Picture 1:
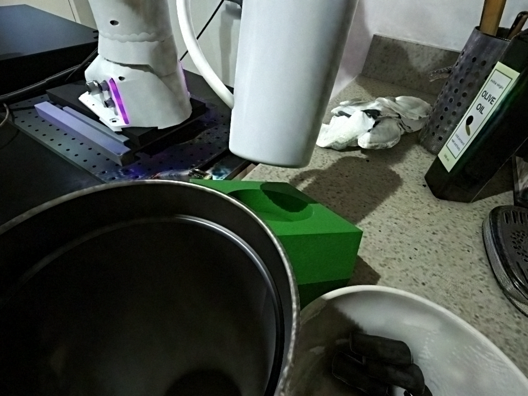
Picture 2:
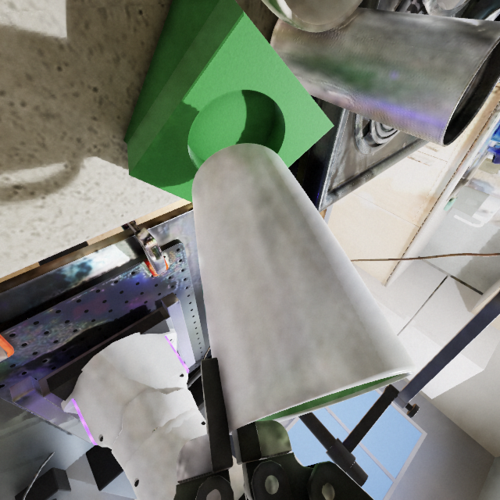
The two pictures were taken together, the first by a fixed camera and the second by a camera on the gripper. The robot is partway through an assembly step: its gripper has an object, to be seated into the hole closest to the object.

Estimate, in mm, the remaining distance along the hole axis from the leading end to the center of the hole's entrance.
37 mm
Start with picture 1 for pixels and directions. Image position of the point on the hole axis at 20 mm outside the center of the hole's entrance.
(272, 181)
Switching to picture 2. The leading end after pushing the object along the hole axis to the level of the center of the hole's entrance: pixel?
(227, 154)
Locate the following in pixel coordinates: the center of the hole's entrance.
(238, 142)
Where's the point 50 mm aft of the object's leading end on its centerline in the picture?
(257, 234)
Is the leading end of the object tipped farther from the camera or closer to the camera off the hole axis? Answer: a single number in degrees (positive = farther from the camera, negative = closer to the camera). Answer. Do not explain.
3
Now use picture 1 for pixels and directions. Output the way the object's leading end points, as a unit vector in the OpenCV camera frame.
[-0.19, 0.93, 0.30]
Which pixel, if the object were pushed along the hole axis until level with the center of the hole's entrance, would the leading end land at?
(262, 198)
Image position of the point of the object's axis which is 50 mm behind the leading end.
(280, 98)
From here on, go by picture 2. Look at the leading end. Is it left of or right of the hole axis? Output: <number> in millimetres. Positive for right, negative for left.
-11
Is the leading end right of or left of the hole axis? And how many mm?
left, 11 mm
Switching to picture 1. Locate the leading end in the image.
(268, 158)
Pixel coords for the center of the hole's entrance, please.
(269, 203)
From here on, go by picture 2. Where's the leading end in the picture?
(239, 185)
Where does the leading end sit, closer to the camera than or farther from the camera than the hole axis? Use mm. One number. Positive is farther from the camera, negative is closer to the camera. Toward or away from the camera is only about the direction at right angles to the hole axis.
7
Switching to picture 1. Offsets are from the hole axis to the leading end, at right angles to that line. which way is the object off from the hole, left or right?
left
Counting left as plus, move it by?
-6 mm
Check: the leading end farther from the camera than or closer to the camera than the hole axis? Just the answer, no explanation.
farther
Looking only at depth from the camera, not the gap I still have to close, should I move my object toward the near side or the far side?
Toward the near side.
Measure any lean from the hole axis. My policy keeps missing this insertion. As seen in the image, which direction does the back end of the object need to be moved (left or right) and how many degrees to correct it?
Left, 3 degrees
